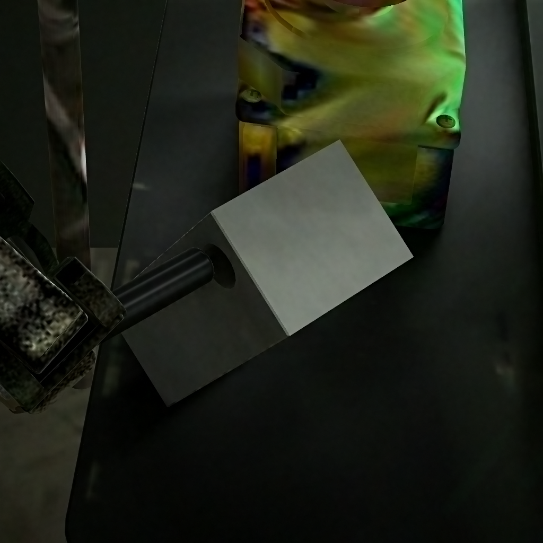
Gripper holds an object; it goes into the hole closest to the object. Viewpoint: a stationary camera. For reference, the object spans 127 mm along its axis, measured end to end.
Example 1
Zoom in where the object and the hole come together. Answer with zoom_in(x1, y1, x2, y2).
zoom_in(70, 190, 260, 380)
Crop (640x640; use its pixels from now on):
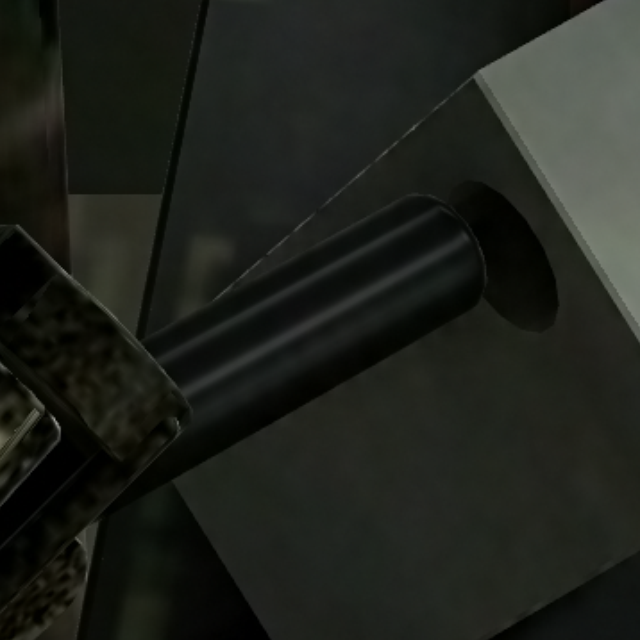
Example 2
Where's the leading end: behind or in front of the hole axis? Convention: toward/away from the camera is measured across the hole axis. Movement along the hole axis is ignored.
in front
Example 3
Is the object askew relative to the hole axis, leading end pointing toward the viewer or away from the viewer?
away
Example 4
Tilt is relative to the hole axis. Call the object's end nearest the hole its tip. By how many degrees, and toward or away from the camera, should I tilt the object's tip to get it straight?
2 degrees, toward the camera.
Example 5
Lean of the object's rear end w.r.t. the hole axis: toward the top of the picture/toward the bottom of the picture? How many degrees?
1° up
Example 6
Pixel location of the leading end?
[453, 245]
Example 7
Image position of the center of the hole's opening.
[502, 256]
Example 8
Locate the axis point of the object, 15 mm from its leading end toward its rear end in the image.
[310, 324]
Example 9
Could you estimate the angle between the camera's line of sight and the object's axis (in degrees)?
61
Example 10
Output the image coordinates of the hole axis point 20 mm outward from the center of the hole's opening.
[312, 367]
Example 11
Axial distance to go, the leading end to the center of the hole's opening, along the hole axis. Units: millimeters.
4 mm
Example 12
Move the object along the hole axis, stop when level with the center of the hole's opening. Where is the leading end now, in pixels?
[489, 224]
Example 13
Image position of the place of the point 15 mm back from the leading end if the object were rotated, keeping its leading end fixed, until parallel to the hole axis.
[309, 328]
